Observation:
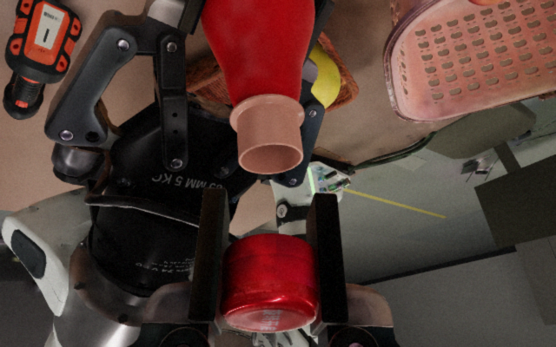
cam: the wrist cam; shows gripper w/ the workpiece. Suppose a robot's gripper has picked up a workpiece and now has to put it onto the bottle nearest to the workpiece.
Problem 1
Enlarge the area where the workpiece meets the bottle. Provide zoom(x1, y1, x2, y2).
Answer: zoom(130, 7, 470, 347)
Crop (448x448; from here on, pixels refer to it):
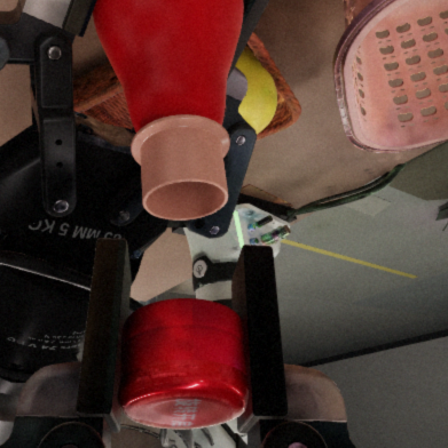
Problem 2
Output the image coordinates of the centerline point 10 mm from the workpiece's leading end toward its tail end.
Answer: [184, 369]
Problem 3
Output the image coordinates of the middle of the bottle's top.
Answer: [185, 202]
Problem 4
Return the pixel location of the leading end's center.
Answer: [183, 328]
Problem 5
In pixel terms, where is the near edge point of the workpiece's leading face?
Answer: [181, 297]
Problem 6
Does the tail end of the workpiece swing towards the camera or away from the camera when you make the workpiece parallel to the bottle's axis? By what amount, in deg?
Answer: 14.2° away
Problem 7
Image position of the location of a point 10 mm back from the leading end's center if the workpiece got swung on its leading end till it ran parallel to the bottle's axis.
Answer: [186, 372]
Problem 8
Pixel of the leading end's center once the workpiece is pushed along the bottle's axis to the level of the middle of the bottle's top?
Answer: [175, 195]
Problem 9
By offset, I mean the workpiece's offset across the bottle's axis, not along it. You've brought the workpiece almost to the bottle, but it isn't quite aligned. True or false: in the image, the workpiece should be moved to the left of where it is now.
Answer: False
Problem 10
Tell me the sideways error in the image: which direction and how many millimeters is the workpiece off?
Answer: Left, 2.8 mm
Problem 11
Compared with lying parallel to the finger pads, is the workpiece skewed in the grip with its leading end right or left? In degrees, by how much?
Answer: 0.5° left
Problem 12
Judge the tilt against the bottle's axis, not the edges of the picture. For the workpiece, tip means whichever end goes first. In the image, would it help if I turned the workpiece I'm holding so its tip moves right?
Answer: No
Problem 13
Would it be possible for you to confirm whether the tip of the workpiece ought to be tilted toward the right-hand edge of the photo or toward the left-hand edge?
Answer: It ought to be tilted toward the left-hand edge.
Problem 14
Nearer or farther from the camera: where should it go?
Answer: farther
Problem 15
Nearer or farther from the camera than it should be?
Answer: nearer
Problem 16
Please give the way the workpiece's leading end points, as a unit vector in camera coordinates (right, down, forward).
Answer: [-0.03, -0.77, 0.64]
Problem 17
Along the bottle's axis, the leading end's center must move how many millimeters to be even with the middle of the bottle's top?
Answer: 35.4 mm
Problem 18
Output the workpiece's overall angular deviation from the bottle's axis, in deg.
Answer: 14.4
